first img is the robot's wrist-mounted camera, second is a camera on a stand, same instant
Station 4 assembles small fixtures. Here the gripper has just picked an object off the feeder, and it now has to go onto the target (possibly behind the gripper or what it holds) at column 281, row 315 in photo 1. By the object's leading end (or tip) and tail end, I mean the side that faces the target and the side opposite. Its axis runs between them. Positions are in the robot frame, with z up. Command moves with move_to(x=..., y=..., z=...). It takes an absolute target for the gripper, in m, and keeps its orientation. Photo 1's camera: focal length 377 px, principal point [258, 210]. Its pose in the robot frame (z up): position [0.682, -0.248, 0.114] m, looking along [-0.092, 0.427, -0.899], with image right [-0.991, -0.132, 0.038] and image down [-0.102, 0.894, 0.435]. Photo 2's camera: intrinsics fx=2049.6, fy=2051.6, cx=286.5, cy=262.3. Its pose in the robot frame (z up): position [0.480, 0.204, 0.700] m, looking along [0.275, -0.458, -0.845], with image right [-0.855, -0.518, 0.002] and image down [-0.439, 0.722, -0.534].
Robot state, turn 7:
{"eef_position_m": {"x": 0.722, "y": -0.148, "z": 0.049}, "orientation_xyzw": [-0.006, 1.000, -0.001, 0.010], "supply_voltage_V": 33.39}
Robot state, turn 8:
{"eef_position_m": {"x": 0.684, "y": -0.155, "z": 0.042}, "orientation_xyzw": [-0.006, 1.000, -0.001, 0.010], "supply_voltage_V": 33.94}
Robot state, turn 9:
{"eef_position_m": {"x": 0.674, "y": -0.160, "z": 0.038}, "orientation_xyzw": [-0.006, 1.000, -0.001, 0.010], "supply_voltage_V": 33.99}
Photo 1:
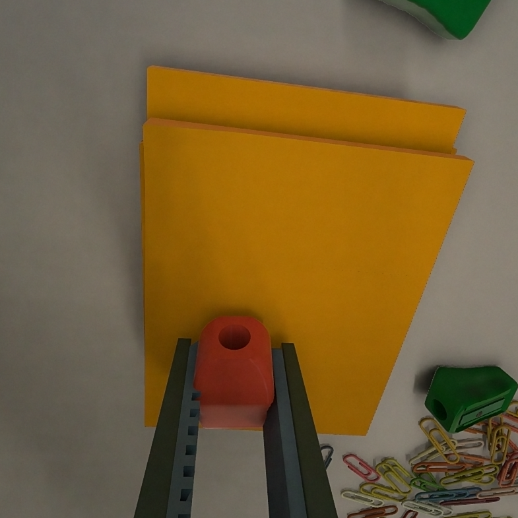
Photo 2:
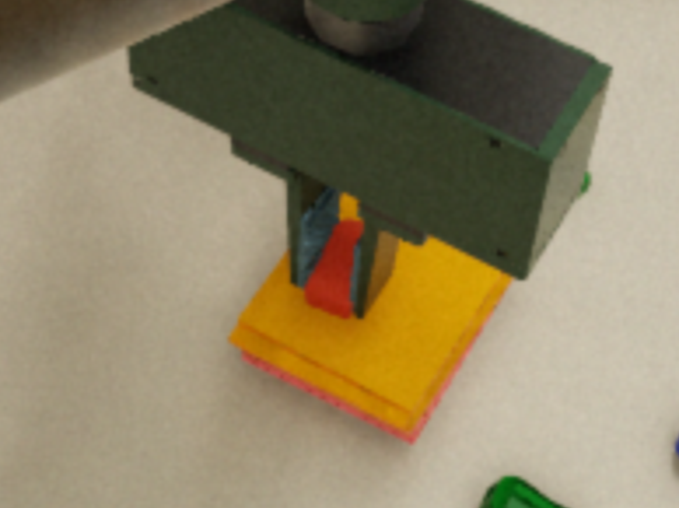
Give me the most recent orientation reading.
[-0.006, 1.000, -0.001, 0.010]
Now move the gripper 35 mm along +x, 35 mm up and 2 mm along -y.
move_to(x=0.709, y=-0.162, z=0.073)
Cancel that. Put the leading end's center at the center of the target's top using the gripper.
move_to(x=0.662, y=-0.174, z=0.034)
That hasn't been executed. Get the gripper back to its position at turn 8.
move_to(x=0.684, y=-0.155, z=0.042)
